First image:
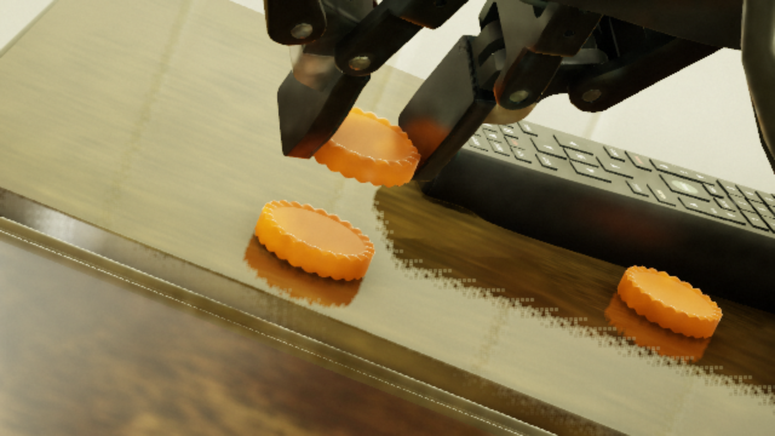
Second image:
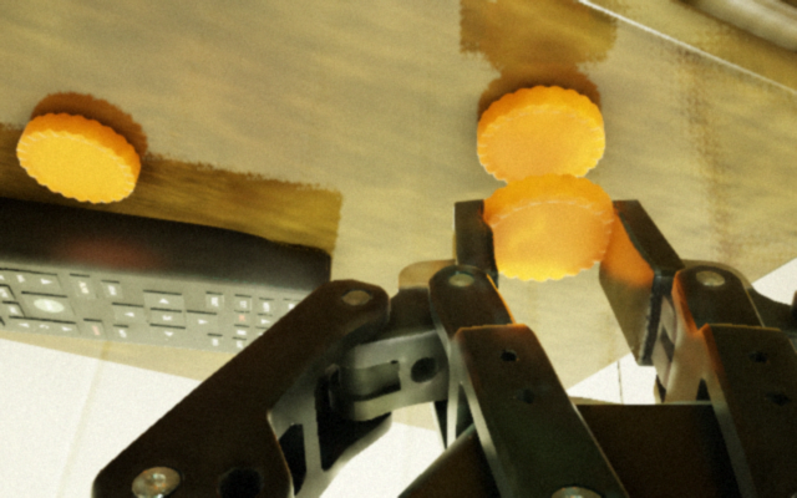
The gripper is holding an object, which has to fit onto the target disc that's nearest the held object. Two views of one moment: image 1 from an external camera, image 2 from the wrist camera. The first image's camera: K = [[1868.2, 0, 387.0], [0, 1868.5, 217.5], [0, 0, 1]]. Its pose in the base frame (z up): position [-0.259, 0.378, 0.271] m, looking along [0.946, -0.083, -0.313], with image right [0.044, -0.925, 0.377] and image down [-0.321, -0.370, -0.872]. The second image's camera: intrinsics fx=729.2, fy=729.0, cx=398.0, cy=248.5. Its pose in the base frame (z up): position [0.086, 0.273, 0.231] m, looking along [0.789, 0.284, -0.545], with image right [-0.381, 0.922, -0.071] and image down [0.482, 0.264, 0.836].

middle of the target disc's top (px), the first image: [319, 228]
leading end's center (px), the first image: [354, 155]
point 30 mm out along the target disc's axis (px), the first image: [362, 127]
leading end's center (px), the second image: [543, 219]
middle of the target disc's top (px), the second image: [540, 150]
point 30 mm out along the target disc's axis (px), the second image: [544, 249]
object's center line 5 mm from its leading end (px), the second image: [545, 235]
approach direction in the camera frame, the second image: [0.07, -0.84, 0.54]
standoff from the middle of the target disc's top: 22.7 mm
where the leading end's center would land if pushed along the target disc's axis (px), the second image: [540, 145]
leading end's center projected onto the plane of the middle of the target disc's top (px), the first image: [322, 231]
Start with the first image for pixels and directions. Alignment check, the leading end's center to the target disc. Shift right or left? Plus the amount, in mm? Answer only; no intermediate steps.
left, 1.1 mm
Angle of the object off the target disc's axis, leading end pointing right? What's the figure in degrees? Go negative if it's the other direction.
1
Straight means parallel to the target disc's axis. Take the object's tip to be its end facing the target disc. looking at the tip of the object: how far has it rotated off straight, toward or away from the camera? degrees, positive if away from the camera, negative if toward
+6°
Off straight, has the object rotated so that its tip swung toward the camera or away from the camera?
Away from the camera
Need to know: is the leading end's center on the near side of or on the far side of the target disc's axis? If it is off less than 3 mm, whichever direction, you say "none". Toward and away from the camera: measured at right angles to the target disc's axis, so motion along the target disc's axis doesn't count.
none
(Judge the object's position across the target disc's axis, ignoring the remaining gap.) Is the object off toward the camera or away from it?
toward
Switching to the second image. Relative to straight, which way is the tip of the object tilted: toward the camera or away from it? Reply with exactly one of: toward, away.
away
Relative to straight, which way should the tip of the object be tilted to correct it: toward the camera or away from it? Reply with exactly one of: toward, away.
toward
